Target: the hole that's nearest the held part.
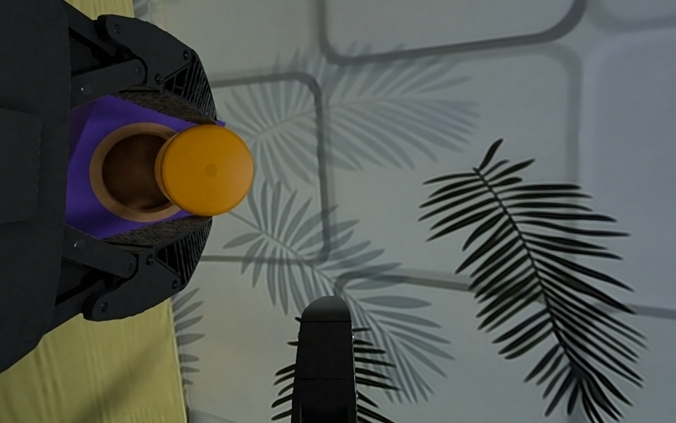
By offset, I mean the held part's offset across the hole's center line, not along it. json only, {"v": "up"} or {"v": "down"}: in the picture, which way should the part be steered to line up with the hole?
{"v": "down"}

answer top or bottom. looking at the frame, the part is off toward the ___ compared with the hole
top

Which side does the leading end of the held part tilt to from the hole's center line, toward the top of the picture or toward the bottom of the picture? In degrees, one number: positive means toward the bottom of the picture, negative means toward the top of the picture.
0

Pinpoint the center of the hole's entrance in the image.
(148, 172)

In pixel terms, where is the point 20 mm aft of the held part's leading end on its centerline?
(204, 169)

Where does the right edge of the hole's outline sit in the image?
(191, 171)

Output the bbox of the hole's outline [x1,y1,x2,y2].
[100, 131, 191, 213]

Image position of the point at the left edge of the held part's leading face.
(154, 169)

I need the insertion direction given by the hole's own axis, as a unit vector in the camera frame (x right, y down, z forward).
[-0.50, -0.02, 0.87]

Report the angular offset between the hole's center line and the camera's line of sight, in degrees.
5°

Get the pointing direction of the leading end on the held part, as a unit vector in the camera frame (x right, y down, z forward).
[-0.50, -0.02, 0.87]

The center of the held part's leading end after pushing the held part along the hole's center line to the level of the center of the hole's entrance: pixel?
(192, 168)

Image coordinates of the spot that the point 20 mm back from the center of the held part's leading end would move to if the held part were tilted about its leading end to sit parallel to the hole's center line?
(204, 169)
